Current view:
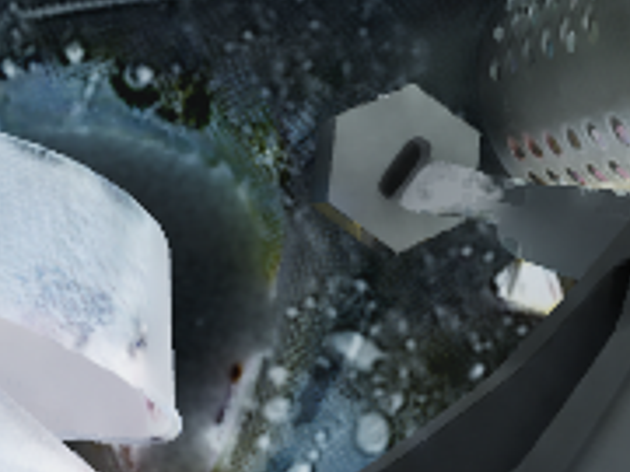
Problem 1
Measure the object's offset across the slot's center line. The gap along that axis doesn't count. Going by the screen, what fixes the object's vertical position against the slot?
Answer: Bring it higher
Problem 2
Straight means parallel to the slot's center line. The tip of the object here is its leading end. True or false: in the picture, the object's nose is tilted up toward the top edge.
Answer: True
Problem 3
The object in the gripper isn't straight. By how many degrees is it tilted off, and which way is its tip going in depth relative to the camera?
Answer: 6°, tip away from the camera
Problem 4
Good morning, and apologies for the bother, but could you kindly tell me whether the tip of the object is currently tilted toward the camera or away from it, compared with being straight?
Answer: Away
